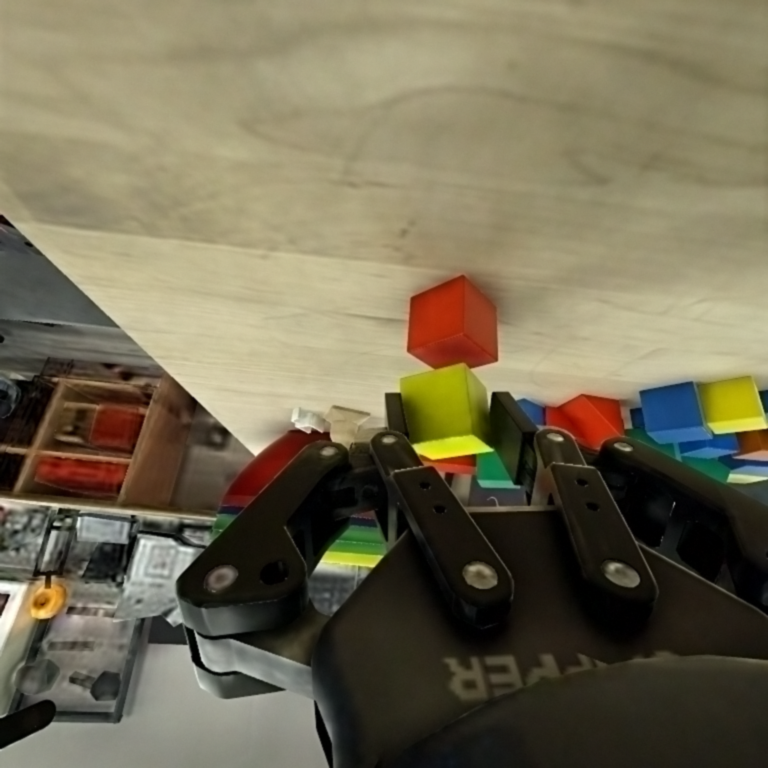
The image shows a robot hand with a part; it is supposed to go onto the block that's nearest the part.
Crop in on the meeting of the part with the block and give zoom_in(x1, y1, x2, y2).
zoom_in(360, 230, 570, 440)
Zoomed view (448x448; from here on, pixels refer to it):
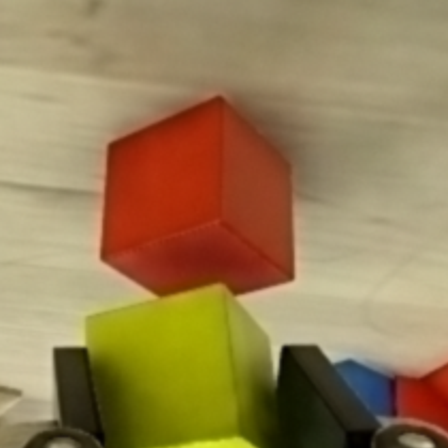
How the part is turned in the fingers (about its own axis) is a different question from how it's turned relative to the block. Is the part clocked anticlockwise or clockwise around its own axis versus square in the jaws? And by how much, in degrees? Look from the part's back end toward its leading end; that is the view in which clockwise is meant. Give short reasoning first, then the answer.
Across its leading end, its midline runs from (115, 340) to (247, 309)
Square in the fingers, that would run from (109, 326) to (249, 324)
So it's rolled about 31° anticlockwise
So: anticlockwise, 31°
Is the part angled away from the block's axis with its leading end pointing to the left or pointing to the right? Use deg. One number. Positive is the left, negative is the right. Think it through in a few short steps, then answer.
Leading end at (179, 325)
20 mm back along its center line: (188, 420)
If it were straight, that would be at (176, 420)
The difference has a component of 11.4 px to the right
At about 5.23 px/mm, that's 11.4 / 5.23 = 2.2 mm
Its back end leans asin(2.2 / 20) = 6° that way, so its leading end points to the left
So: 6
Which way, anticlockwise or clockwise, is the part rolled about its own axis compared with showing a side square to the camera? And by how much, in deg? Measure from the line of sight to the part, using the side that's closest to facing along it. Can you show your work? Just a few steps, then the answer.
Across its leading end, its midline runs from (115, 340) to (247, 309)
Square to the camera, that would run from (109, 331) to (251, 318)
So it's rolled about 20° anticlockwise
So: anticlockwise, 20°
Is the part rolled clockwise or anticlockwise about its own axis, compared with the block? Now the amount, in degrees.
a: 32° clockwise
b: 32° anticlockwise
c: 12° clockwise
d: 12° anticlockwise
c
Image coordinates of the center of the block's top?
(197, 271)
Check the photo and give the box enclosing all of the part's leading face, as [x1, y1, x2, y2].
[82, 280, 269, 362]
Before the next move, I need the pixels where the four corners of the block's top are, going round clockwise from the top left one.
(96, 261), (220, 220), (297, 282), (179, 312)
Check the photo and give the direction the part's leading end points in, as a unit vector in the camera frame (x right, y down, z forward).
[-0.02, -0.92, 0.40]
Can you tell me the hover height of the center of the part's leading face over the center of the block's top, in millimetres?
12.1 mm
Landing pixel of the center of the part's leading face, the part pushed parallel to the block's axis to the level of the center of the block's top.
(180, 272)
